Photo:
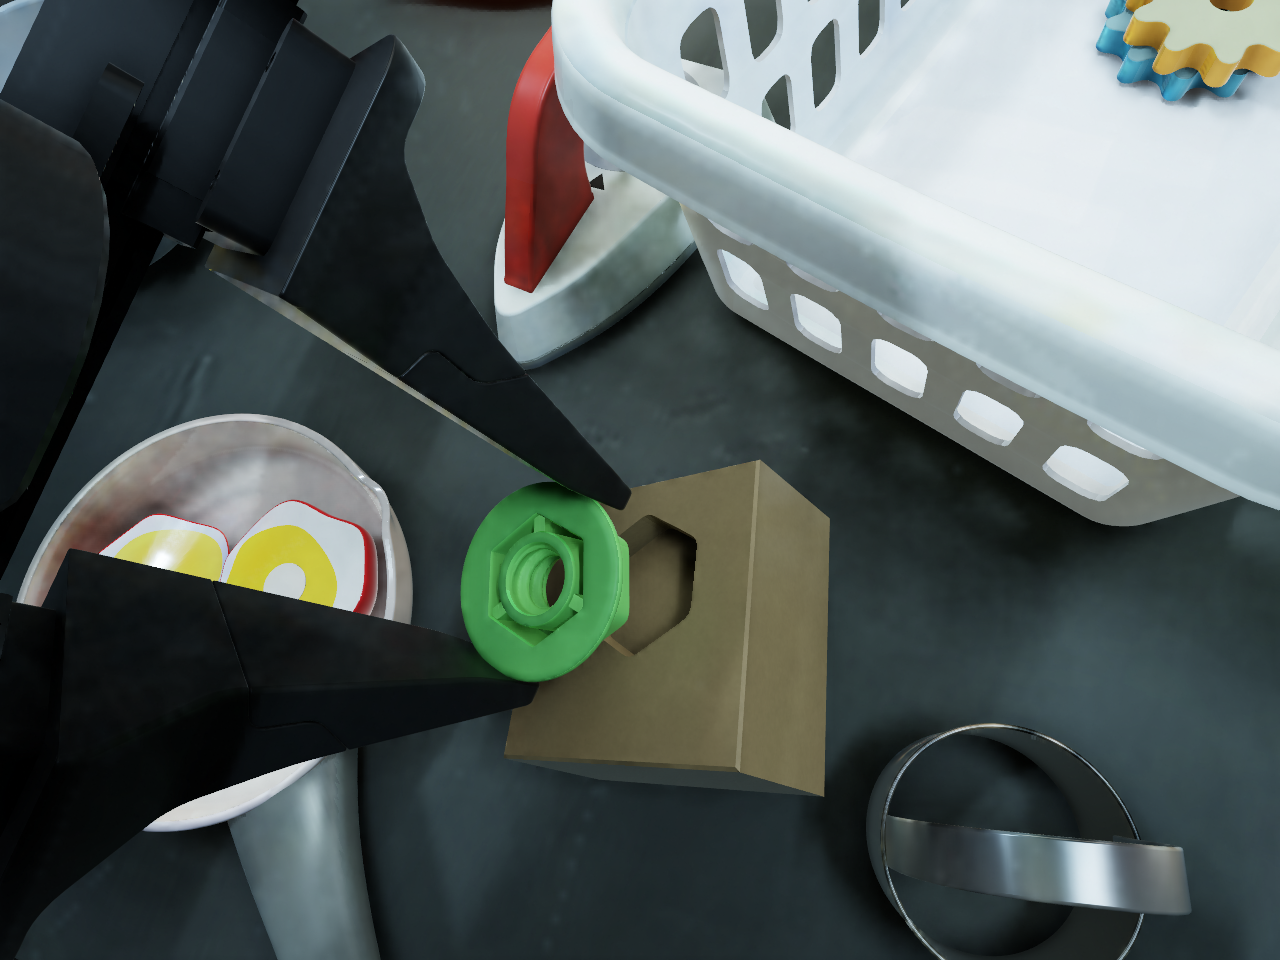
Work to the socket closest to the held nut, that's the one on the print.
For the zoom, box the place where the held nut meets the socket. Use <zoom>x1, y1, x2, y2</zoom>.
<zoom>460, 470, 740, 750</zoom>
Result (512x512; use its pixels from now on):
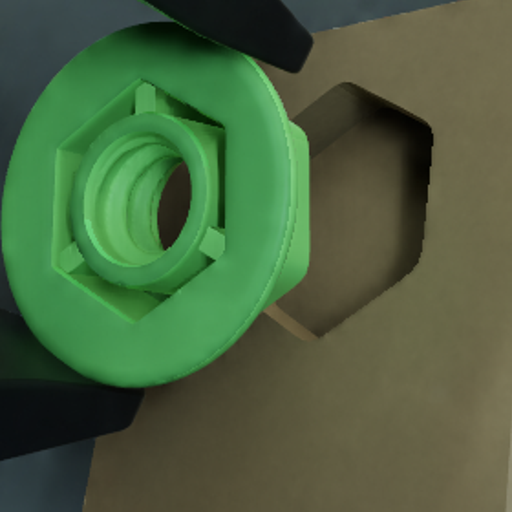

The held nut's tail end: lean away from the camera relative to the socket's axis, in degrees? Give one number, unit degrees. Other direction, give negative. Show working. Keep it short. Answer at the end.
Leading end at (209, 212)
10 mm back along its center line: (148, 200)
If it were straight, that would be at (140, 180)
The difference has a component of 14.4 px towards the camera
At about 6.64 px/mm, that's 14.4 / 6.64 = 2.2 mm
Its tail end leans asin(2.2 / 10) = 13° that way, so its leading end points away from the camera
Answer: -13

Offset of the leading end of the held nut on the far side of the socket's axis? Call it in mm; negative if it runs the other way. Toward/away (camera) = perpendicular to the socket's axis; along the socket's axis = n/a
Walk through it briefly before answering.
Leading end at (209, 212), socket at (327, 206)
Gap along the axis ≈ 10.3 mm
Pushed straight in, it lands at (274, 243)
Its miss has a component of 31.1 px away from the camera
Scale that way ≈ 6.8 px/mm
Offset = 31.1 / 6.8 = 4.6 mm
Answer: 4.6

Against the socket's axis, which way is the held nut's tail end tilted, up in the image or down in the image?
Down

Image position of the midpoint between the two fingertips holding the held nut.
(208, 193)

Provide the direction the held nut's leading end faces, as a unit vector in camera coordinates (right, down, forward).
[0.51, 0.23, 0.83]

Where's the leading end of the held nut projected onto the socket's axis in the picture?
(263, 173)
